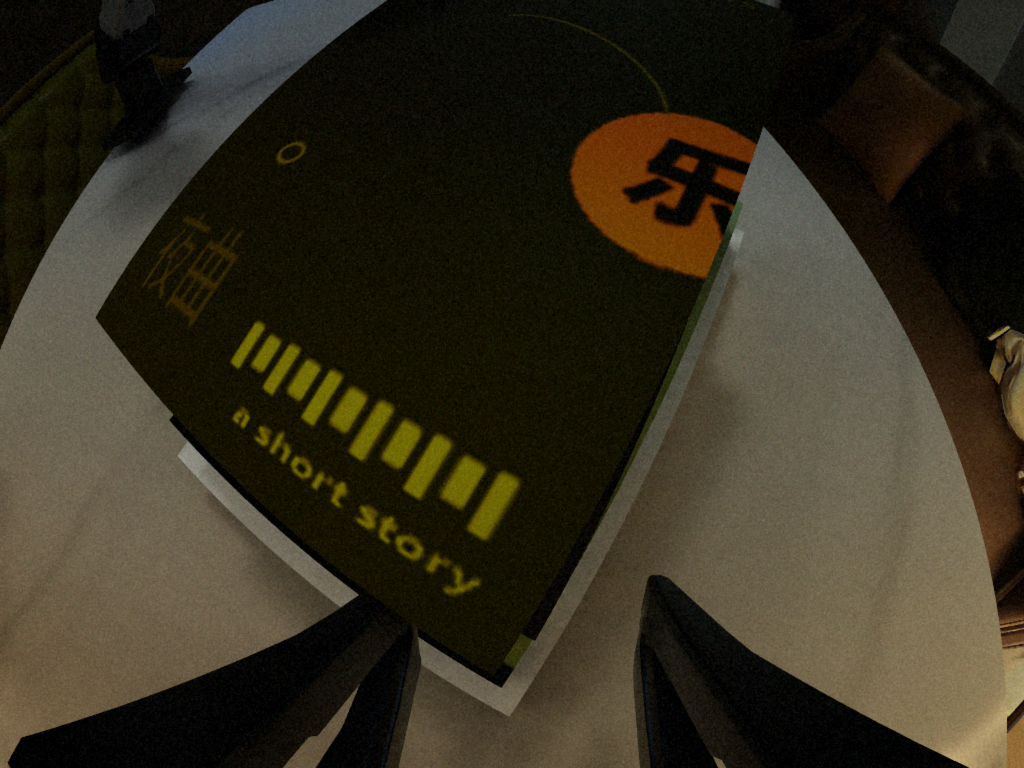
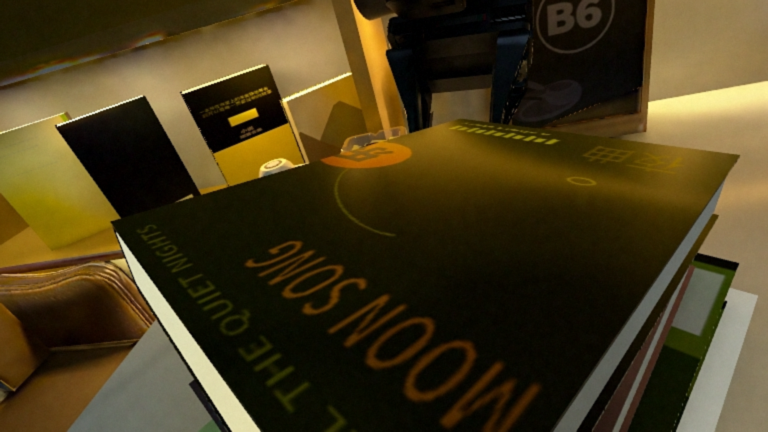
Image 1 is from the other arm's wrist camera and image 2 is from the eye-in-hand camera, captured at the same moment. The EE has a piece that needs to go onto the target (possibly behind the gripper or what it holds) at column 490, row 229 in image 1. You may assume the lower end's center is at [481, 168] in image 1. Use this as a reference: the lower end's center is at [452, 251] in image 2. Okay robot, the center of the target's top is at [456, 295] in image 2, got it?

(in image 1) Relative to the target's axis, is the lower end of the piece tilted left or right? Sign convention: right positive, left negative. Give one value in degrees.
9
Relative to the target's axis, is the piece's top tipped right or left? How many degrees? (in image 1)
left, 9°
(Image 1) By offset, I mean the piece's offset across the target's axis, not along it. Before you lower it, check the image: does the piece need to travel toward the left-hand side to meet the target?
No
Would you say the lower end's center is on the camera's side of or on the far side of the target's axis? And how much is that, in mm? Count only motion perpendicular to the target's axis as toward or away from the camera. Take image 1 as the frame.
camera's side, 0.1 mm
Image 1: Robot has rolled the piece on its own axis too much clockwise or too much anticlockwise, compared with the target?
clockwise
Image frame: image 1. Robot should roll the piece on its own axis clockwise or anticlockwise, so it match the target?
anticlockwise
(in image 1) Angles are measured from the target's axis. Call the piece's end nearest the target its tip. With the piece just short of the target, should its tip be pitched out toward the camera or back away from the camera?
Out toward the camera
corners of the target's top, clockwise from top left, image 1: [155, 370], [474, 80], [742, 165], [535, 642]
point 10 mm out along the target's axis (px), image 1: [489, 208]
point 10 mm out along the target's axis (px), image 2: [453, 280]
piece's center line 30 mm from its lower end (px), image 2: [454, 187]
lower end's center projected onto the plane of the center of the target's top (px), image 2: [460, 295]
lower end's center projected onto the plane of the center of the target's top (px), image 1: [484, 230]
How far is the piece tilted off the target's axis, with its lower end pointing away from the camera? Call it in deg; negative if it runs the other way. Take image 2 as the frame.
-7
